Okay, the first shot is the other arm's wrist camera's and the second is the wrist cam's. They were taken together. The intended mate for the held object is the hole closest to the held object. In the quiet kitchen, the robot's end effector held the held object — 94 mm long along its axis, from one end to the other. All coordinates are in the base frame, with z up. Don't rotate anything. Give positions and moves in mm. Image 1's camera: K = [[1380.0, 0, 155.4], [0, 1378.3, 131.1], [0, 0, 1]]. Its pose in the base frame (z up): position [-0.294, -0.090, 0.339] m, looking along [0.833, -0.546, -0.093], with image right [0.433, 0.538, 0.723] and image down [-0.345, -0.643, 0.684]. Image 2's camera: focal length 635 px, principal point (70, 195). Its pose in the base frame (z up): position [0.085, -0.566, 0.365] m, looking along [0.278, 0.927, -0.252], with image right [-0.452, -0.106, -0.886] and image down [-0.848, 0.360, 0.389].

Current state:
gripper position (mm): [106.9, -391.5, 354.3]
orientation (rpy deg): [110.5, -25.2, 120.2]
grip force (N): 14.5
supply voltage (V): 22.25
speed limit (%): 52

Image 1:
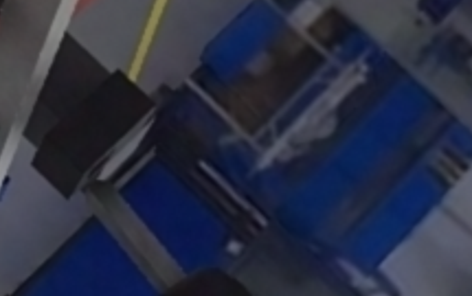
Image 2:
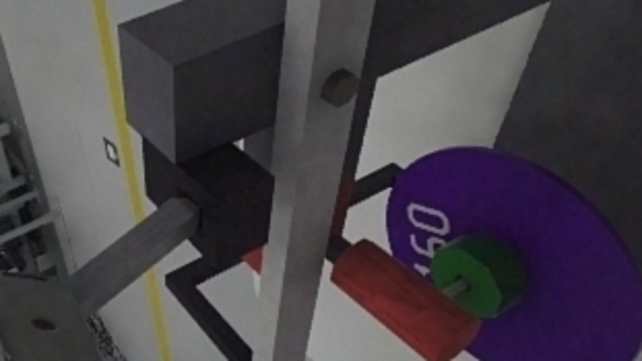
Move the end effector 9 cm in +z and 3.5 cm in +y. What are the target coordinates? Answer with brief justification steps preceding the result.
Now at [106.9, -391.5, 354.3]
Move by [0.0, 35.0, 90.0]
x: 106.9 + 0.0 = 106.9
y: -391.5 + 35.0 = -356.5
z: 354.3 + 90.0 = 444.3
Answer: [106.9, -356.5, 444.3]
